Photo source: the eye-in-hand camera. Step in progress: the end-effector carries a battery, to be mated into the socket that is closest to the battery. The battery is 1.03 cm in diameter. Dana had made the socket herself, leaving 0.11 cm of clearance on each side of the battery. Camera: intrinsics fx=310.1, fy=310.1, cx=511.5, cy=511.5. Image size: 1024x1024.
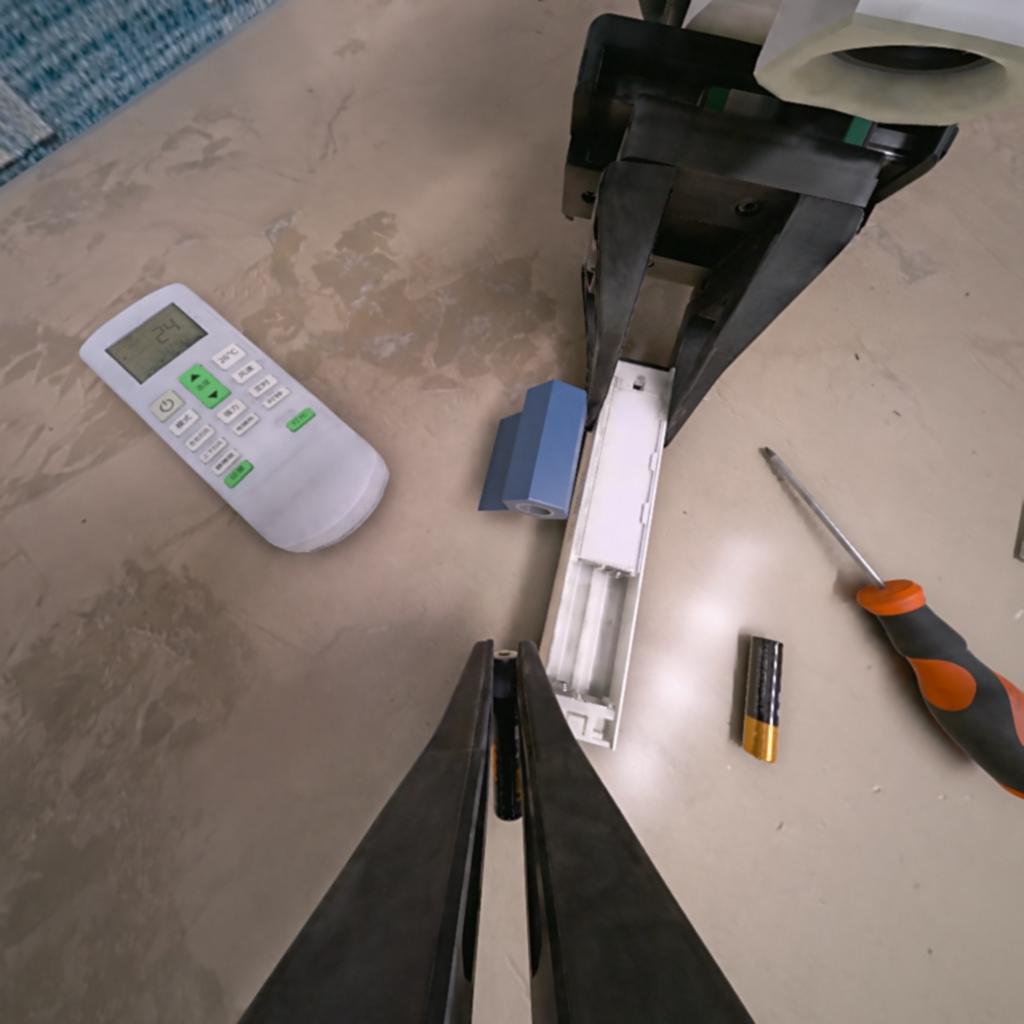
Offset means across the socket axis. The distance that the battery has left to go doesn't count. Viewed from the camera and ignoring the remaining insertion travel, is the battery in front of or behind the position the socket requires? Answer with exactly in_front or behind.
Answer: in_front
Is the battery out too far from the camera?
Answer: No
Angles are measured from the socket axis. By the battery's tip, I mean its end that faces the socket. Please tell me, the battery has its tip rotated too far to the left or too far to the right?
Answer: Too far to the left.
